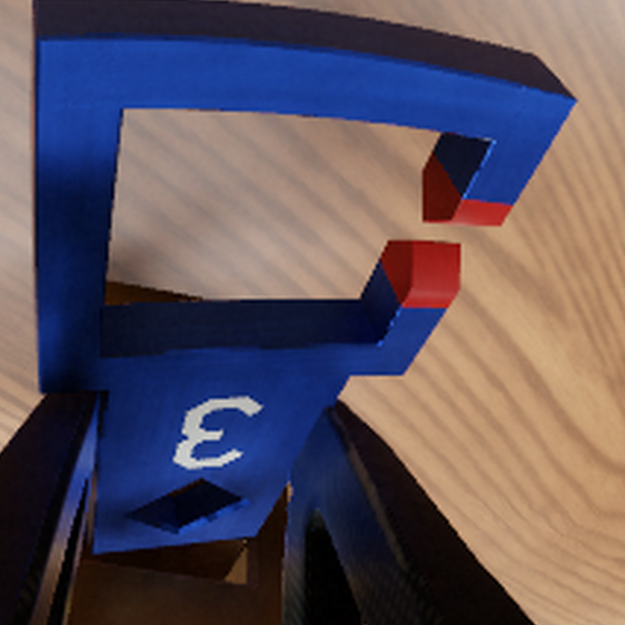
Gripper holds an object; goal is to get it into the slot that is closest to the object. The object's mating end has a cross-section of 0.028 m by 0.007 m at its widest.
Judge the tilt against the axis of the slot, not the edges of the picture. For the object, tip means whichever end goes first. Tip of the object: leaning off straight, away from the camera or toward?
Away
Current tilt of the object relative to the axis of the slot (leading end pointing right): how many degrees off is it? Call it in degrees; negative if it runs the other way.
1
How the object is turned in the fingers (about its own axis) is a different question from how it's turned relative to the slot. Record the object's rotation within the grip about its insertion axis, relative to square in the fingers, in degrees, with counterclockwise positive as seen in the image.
+15°
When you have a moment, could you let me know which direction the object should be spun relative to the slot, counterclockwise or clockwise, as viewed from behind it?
Clockwise
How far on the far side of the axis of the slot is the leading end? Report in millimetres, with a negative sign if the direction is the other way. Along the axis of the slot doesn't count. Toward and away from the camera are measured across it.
3.4
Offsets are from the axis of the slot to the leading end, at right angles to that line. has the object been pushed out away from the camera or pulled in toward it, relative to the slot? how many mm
pushed out away from the camera, 3.4 mm
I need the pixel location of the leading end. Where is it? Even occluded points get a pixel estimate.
(171, 526)
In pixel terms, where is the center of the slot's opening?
(162, 549)
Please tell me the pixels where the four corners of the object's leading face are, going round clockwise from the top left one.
(85, 515), (247, 499), (256, 536), (90, 554)
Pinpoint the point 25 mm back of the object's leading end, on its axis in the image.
(197, 451)
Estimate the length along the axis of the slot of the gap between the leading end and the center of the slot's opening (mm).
2.5
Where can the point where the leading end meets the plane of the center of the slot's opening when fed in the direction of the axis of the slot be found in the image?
(169, 533)
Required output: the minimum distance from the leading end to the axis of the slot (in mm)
3.4
